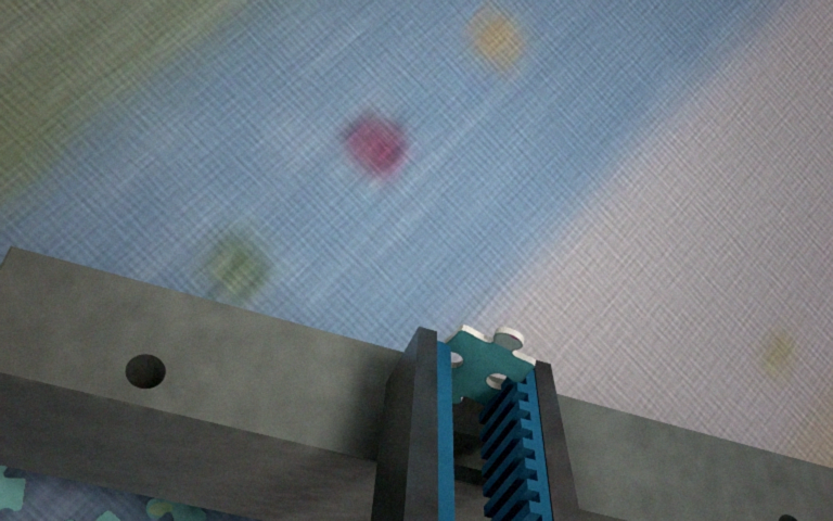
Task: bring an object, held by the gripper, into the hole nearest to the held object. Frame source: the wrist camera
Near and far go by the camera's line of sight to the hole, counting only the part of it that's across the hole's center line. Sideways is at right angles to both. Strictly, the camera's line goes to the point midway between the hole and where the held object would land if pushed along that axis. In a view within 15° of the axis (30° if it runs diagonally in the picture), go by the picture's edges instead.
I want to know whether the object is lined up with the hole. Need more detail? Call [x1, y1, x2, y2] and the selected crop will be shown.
[240, 131, 630, 521]
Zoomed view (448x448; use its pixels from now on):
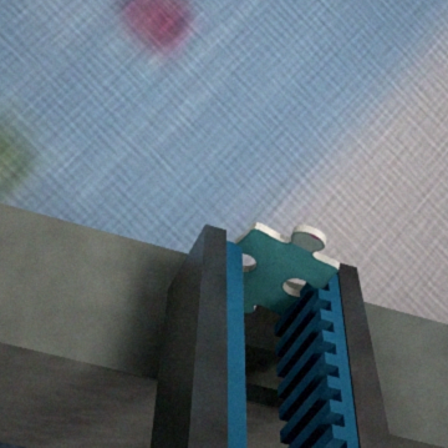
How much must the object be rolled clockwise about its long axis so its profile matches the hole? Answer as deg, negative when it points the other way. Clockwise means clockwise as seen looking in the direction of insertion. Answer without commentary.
-12
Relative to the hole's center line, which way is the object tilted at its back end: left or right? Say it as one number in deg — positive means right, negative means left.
3
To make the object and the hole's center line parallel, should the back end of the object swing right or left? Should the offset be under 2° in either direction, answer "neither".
left
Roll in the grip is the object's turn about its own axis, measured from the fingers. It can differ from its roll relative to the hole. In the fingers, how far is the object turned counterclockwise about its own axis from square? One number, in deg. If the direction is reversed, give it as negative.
-12
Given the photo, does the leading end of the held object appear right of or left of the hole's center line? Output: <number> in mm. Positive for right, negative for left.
-15.9
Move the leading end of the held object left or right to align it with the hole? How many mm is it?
right, 15.9 mm
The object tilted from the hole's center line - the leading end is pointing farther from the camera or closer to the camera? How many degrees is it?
farther, 2°
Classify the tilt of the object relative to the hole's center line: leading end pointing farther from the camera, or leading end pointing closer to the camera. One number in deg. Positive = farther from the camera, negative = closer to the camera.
2
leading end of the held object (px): (236, 306)
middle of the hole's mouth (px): (299, 376)
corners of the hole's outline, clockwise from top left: (242, 343), (354, 371), (355, 408), (240, 381)
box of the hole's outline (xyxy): [240, 343, 355, 408]
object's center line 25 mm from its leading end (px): (300, 243)
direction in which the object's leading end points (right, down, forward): [-0.36, 0.51, 0.78]
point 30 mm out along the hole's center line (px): (384, 298)
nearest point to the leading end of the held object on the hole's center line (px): (308, 368)
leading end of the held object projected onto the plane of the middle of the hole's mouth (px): (228, 315)
